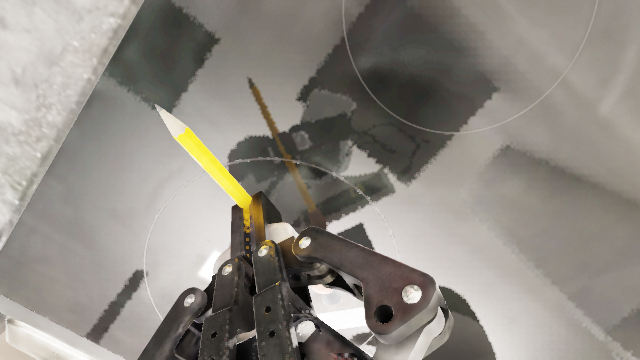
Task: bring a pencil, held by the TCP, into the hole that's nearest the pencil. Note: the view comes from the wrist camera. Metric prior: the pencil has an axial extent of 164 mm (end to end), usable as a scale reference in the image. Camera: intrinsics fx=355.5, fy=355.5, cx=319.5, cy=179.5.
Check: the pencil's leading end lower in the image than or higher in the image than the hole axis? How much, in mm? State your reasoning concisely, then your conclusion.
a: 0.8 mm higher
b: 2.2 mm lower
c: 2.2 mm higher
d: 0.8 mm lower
Leading end at (327, 290), hole at (331, 296)
Gap along the axis ≈ 5.0 mm
Pushed straight in, it lands at (330, 293)
Its miss has a component of 3.2 px toward the top of the picture
Scale that way ≈ 1.44 px/mm
Offset = 3.2 / 1.44 = 2.2 mm
=> c
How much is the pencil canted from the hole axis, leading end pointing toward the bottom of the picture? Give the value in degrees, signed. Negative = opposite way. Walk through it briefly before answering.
Leading end at (327, 290)
50 mm back along its center line: (292, 253)
If it were straight, that would be at (295, 262)
The difference has a component of 10.5 px toward the top of the picture
At about 1.59 px/mm, that's 10.5 / 1.59 = 6.6 mm
Its back end leans asin(6.6 / 50) = 8° that way, so its leading end points toward the bottom of the picture
=> +8
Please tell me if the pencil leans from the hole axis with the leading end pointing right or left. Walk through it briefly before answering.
Leading end at (327, 290)
50 mm back along its center line: (292, 253)
If it were straight, that would be at (295, 262)
The difference has a component of 3.5 px left
At about 1.56 px/mm, that's 3.5 / 1.56 = 2.2 mm
Its back end leans asin(2.2 / 50) = 3° that way, so its leading end points right
=> Right
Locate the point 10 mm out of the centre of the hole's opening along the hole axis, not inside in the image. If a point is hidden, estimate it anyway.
(326, 291)
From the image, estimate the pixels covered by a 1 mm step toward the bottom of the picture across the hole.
1.4
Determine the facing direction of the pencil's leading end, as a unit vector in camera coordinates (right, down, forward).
[0.43, 0.64, 0.64]
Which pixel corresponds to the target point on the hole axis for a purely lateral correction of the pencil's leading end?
(328, 293)
